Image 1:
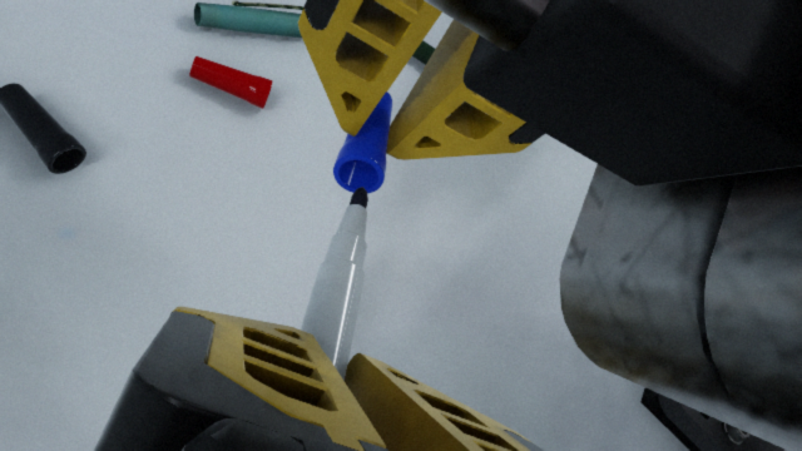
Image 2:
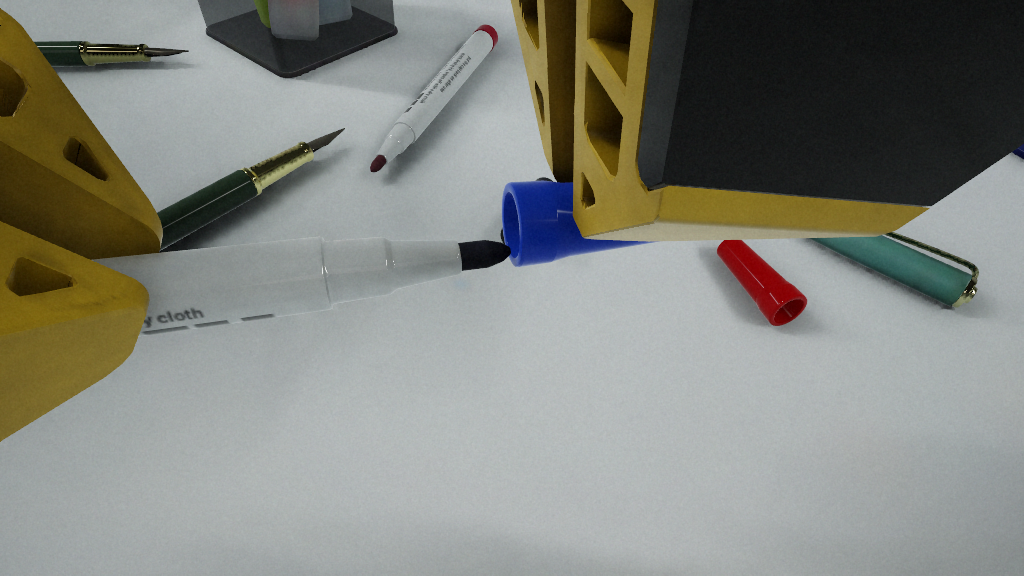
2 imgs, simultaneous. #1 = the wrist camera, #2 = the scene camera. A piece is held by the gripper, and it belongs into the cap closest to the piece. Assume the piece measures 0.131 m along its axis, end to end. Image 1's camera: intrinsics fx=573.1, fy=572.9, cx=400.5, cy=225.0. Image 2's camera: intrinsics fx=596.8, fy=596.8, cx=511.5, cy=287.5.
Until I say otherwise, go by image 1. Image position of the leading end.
(362, 188)

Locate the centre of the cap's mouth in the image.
(358, 175)

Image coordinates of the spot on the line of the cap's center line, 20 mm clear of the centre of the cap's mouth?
(344, 230)

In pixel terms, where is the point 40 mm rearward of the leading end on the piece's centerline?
(332, 311)

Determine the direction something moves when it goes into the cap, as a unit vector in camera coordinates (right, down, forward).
[0.11, -0.73, 0.68]

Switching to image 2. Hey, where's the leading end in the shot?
(510, 250)

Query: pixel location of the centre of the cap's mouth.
(510, 225)

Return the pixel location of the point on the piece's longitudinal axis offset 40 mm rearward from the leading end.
(252, 282)

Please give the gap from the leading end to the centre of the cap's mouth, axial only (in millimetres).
0.5 mm

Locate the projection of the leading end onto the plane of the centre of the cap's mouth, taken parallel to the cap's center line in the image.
(513, 250)

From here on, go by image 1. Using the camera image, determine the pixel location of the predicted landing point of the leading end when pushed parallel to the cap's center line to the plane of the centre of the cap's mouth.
(362, 187)

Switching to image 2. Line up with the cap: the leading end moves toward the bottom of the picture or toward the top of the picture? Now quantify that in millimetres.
Up, 4.1 mm

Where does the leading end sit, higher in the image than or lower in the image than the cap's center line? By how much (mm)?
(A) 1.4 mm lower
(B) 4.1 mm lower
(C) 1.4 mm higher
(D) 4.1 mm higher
B

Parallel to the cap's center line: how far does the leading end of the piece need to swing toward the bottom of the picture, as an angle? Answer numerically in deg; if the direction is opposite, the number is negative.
1

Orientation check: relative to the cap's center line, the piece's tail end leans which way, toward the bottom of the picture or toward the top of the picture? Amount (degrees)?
Down, 1°

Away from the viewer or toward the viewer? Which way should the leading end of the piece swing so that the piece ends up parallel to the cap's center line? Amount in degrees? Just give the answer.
Away, 1°

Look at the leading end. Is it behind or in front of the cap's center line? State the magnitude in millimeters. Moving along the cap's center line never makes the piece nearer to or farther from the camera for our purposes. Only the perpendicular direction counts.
Behind, 0.1 mm

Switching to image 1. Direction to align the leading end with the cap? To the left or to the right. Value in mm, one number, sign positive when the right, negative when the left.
-1.8

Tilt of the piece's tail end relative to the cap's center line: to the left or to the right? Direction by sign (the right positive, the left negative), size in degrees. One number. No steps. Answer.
0
